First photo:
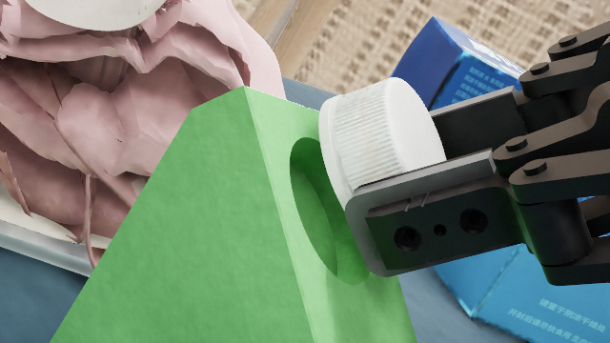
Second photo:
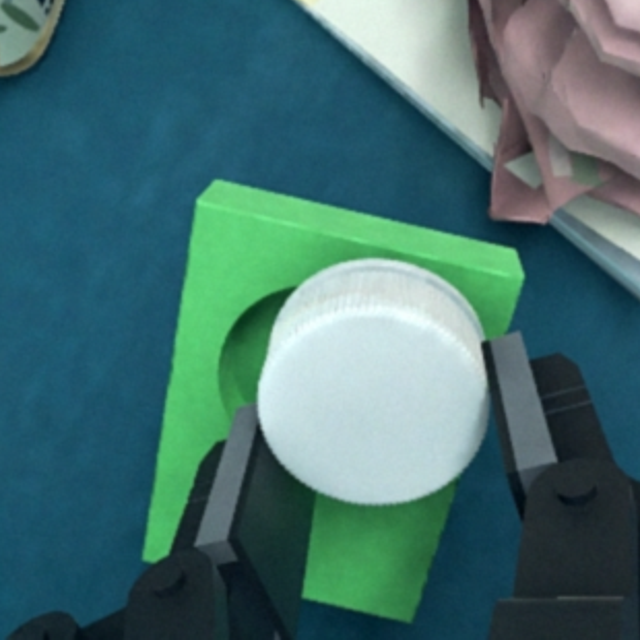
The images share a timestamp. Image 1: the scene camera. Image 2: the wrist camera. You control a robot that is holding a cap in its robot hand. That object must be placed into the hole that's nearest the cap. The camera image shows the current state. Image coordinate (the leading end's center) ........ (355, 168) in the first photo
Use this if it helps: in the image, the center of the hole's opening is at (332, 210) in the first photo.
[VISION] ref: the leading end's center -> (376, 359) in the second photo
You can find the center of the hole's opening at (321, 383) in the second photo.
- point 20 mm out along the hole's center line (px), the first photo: (403, 182)
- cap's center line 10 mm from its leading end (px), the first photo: (390, 156)
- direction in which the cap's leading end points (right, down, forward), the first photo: [-0.86, 0.32, 0.39]
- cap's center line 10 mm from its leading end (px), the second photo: (374, 387)
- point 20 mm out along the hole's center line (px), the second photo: (307, 439)
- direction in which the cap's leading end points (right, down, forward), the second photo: [0.08, -0.42, 0.91]
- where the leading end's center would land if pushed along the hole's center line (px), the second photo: (378, 345)
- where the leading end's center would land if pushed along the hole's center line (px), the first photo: (336, 176)
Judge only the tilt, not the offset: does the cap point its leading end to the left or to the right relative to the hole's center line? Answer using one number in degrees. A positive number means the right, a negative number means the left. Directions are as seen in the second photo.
-1
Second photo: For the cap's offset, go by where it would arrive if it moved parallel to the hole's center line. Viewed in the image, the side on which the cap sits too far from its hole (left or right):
Right
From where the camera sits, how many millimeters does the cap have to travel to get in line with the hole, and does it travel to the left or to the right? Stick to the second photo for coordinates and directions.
9.0 mm, to the left
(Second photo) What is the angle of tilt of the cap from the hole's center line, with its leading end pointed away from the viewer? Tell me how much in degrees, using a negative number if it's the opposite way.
-2
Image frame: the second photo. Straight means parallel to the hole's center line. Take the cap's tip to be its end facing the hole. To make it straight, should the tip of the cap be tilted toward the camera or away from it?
The tip should be tilted 2° away from the camera.
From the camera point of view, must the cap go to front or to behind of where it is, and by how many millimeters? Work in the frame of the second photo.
To behind, 9.6 mm
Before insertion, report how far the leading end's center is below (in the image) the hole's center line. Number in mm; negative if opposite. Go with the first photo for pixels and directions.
-7.6
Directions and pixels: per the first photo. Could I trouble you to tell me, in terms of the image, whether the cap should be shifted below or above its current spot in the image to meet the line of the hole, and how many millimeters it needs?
Below, 7.6 mm
